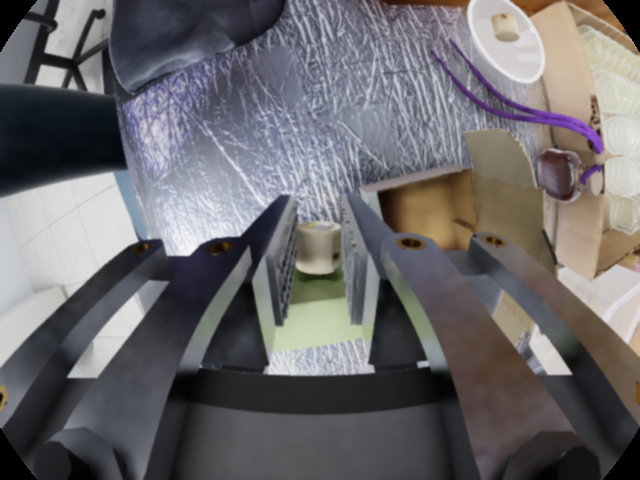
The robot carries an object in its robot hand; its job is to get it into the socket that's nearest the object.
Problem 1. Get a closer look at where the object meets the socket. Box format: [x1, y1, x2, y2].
[280, 200, 400, 320]
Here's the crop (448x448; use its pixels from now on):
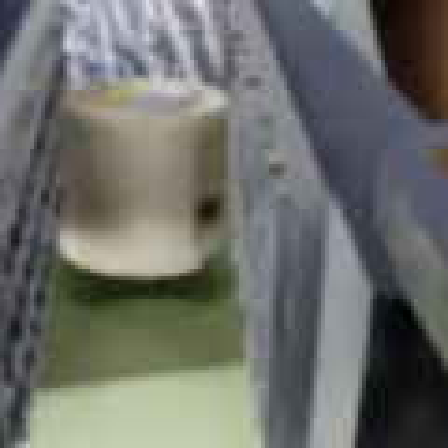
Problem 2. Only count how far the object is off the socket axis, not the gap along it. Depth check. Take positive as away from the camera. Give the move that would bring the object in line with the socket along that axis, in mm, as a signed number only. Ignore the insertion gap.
+5.6
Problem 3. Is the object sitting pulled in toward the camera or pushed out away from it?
Pulled in toward the camera, 5.6 mm.
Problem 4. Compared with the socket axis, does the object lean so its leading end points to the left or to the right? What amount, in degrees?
Left, 1 degree
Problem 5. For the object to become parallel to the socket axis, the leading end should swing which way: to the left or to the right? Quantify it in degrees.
Right, 1 degree
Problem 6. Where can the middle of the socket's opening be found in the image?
(145, 268)
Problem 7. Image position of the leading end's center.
(144, 245)
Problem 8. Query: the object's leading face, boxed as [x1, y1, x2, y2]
[56, 214, 231, 281]
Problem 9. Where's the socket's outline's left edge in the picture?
(46, 271)
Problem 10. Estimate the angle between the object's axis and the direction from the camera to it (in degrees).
67 degrees
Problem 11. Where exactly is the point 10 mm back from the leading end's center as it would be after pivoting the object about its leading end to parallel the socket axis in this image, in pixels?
(141, 158)
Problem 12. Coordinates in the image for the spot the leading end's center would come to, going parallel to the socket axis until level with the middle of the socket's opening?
(145, 290)
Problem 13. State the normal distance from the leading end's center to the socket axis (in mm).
5.6 mm
